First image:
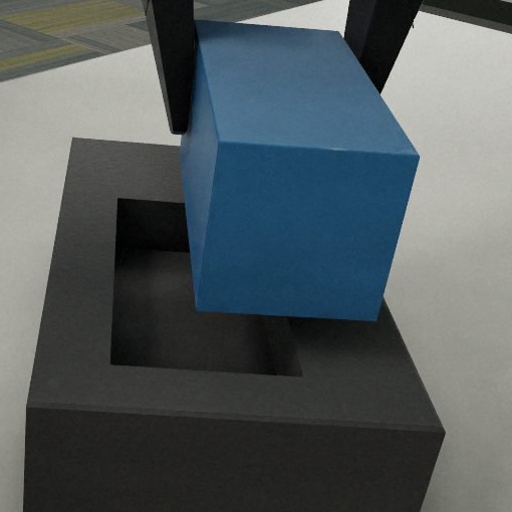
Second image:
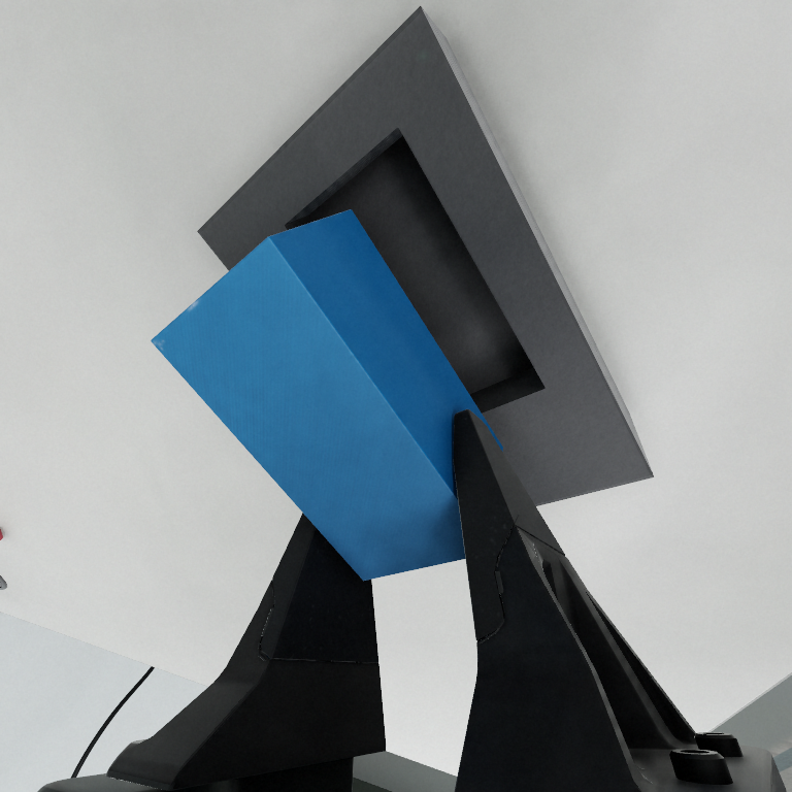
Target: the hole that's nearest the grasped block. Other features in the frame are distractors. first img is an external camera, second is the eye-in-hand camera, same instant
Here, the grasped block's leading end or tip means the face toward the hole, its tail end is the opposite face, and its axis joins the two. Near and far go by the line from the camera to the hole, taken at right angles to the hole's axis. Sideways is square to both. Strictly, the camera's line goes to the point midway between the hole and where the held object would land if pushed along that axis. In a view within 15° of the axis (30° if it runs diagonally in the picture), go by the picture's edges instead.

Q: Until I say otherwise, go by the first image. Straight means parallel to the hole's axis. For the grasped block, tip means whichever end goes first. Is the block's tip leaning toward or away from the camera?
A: It's leaning away from the camera.
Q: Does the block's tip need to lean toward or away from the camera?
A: It needs to lean toward the camera.
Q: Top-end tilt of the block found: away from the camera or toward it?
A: The top end is tilted 2° toward the camera.
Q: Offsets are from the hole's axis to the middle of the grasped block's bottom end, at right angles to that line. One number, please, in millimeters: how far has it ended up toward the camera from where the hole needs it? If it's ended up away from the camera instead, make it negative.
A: -10.4 mm
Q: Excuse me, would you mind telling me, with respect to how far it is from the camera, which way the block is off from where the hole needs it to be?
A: Too far from the camera
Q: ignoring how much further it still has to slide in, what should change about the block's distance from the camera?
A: make it closer
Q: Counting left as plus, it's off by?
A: -15.1 mm
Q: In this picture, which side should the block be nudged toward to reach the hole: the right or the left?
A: It should be nudged toward the left.
